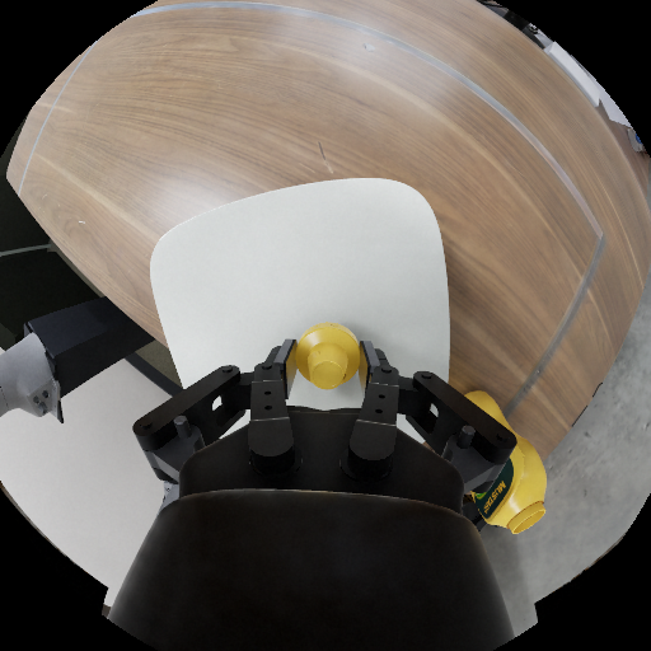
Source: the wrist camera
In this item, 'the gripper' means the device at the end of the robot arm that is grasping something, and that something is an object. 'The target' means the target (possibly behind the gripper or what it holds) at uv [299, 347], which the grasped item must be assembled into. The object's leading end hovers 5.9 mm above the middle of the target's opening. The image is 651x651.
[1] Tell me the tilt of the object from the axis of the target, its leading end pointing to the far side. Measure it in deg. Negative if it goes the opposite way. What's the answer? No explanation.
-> -1.6
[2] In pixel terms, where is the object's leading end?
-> (328, 351)
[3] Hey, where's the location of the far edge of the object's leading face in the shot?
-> (321, 378)
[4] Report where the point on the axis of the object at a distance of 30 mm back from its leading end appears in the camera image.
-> (326, 373)
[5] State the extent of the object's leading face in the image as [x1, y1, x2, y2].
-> [297, 322, 359, 378]
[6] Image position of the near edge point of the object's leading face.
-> (335, 322)
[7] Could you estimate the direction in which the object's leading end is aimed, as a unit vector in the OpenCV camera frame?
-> [0.04, -0.30, 0.95]
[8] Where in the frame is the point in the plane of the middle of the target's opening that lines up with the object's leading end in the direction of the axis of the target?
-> (328, 348)
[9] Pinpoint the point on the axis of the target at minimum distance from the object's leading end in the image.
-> (298, 350)
